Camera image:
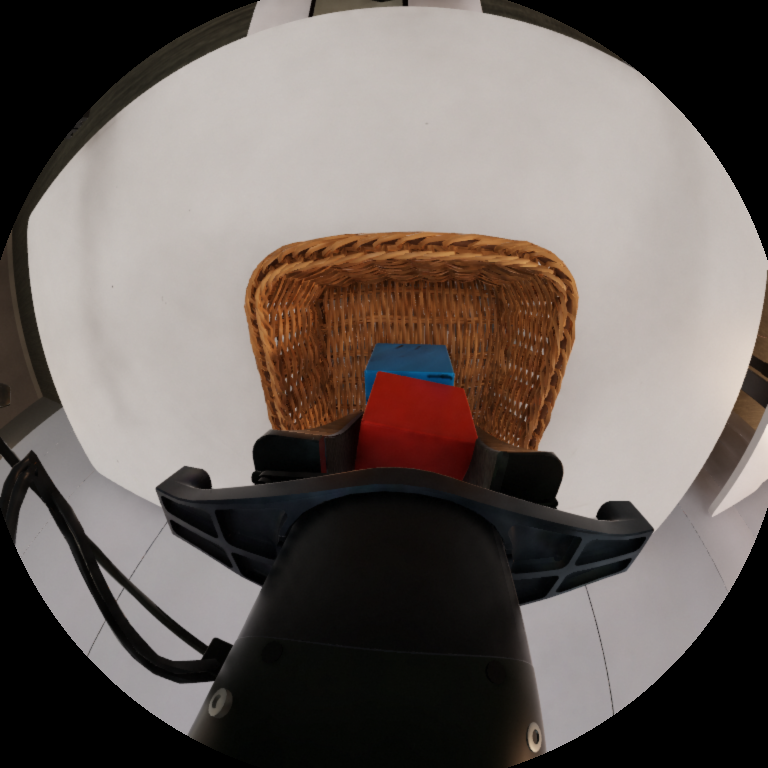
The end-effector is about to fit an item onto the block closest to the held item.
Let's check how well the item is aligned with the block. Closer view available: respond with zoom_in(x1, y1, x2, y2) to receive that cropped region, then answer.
zoom_in(310, 320, 510, 520)
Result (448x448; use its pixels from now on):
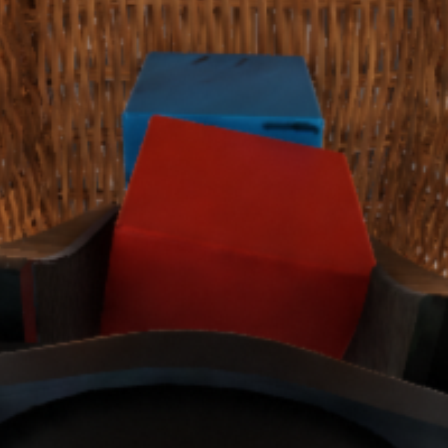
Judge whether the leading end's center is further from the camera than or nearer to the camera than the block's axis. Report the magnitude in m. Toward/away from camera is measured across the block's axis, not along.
0.0024 m further
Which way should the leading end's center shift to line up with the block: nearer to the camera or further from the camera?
Nearer
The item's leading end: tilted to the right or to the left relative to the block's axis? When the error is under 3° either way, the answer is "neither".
neither
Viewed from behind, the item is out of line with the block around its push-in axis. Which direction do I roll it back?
Counterclockwise
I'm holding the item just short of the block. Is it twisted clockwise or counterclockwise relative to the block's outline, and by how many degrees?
Clockwise, 11 degrees.
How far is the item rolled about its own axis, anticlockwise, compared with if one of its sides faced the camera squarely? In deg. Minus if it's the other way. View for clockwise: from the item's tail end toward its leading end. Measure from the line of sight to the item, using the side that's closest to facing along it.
-10
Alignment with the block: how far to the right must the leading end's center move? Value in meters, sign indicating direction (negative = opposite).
-0.0024
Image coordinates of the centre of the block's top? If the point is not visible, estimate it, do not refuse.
(220, 204)
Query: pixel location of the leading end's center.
(228, 215)
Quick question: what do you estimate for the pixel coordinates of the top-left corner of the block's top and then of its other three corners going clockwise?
(120, 113), (325, 119), (306, 281), (129, 274)
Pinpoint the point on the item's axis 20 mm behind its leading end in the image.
(226, 262)
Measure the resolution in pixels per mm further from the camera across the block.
3.2
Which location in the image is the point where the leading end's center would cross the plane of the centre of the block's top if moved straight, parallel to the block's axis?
(228, 212)
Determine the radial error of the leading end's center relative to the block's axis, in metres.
0.0034
